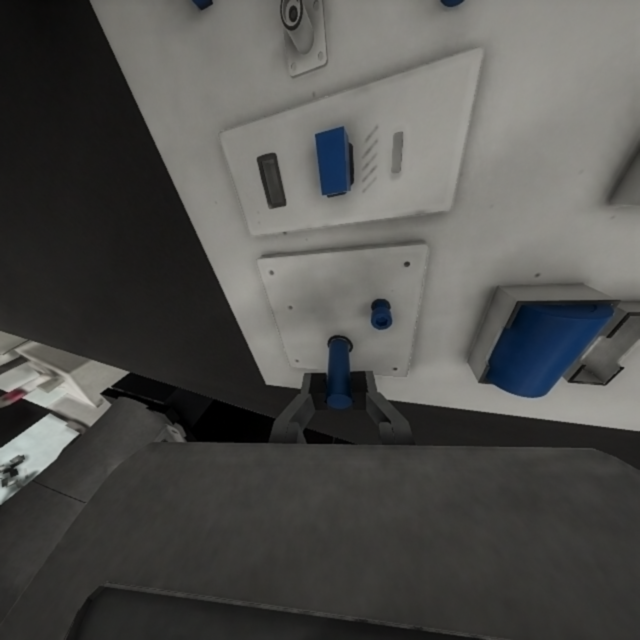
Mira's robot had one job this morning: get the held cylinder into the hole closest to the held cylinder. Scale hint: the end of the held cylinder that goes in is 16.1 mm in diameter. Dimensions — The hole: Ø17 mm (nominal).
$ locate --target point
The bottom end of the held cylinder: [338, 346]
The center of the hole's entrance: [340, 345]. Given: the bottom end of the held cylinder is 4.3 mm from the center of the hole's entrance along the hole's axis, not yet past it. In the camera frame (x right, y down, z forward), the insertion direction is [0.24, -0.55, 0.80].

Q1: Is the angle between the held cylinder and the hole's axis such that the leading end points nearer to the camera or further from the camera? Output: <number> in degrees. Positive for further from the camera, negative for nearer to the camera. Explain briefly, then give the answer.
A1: Leading end at [338, 346]
30 mm back along its center line: [339, 374]
If it were straight, that would be at [332, 374]
The difference has a component of 1.1 px nearer to the camera
At about 0.93 px/mm, that's 1.1 / 0.93 = 1.2 mm
Its tail end leans asin(1.2 / 30) = 2° that way, so its leading end points further from the camera
So: +2
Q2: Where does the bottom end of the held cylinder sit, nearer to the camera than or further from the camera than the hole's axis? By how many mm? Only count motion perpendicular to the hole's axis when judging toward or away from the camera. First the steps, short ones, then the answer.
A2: Leading end at [338, 346], hole at [340, 345]
Gap along the axis ≈ 4.3 mm
Pushed straight in, it lands at [339, 342]
Its miss has a component of 2.7 px nearer to the camera
Scale that way ≈ 0.88 px/mm
Offset = 2.7 / 0.88 = 3.1 mm
So: Nearer, 3.1 mm
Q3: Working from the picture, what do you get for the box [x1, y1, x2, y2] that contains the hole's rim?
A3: [330, 337, 350, 352]
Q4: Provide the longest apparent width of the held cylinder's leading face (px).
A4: 19 px
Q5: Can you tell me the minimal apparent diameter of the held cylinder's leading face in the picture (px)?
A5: 15 px
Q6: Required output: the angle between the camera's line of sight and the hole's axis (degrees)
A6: 43°
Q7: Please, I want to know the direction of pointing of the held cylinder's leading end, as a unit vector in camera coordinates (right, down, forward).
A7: [0.08, -0.55, 0.83]
